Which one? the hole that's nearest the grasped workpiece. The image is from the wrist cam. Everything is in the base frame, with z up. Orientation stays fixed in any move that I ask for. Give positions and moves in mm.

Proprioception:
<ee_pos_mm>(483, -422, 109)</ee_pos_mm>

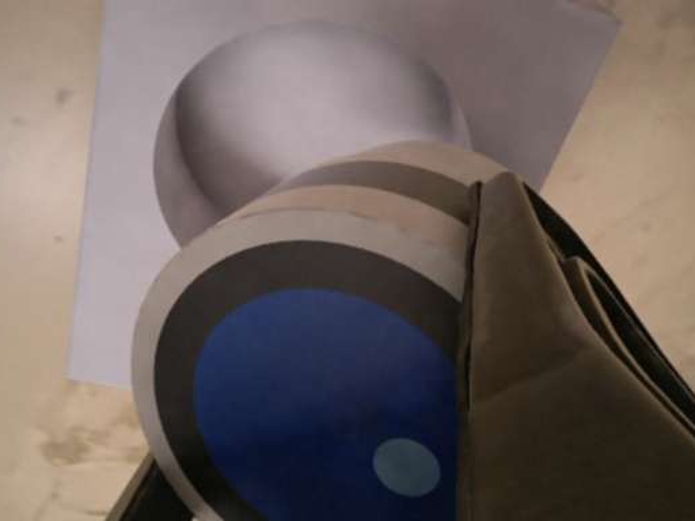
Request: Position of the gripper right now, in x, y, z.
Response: (483, -422, 109)
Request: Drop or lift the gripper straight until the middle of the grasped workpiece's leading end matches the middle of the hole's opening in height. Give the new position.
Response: (483, -422, 86)
